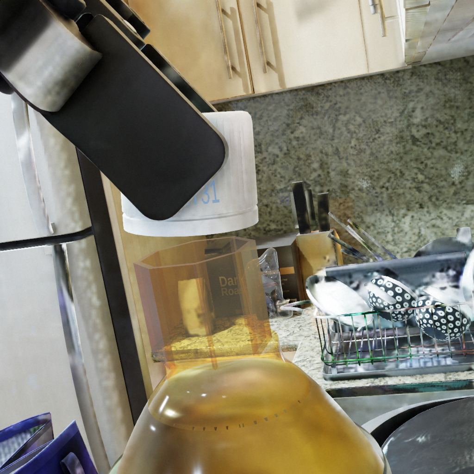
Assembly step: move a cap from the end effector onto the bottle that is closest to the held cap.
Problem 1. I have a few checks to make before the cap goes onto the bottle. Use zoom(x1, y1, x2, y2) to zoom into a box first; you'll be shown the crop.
zoom(100, 140, 290, 330)
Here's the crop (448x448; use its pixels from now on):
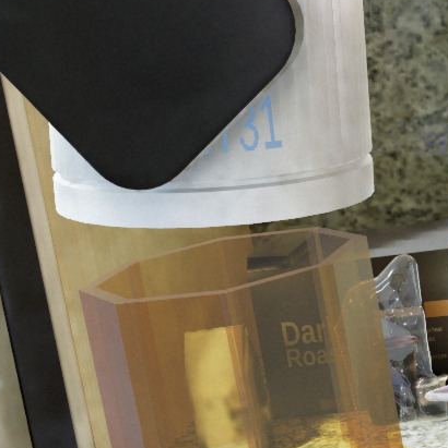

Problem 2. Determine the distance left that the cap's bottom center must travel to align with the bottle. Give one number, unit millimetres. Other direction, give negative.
+0.4

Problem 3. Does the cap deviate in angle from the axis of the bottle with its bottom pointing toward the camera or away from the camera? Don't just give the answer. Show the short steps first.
If it were straight, the cap would be seen about 82° from end-on
It's seen about 80° from end-on
Its top leans 82 - 80 = 2° toward the camera, so its bottom points away from the camera
So: away

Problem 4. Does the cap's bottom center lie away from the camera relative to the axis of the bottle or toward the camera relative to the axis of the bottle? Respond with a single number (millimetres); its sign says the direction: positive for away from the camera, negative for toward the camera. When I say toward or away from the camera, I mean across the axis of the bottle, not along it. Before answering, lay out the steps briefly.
Bottom at (215, 198), bottle at (222, 261)
Gap along the axis ≈ 4.7 mm
Pushed straight on, it lands at (224, 244)
Its miss has a component of 16.4 px away from the camera
Scale that way ≈ 1.83 px/mm
Offset = 16.4 / 1.83 = 9.0 mm
So: +9.0
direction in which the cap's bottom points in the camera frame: [0.06, 0.98, 0.19]
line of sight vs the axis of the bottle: 80 degrees
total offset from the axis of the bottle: 9.0 mm
